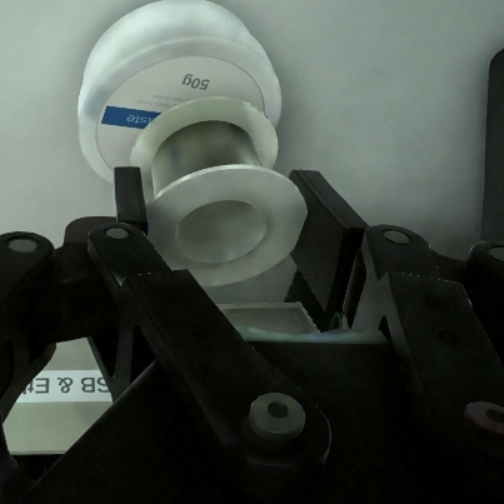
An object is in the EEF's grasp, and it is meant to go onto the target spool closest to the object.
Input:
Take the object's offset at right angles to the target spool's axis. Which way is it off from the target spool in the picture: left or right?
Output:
Right
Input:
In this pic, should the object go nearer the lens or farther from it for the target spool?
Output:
Nearer
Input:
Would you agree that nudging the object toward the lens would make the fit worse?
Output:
No
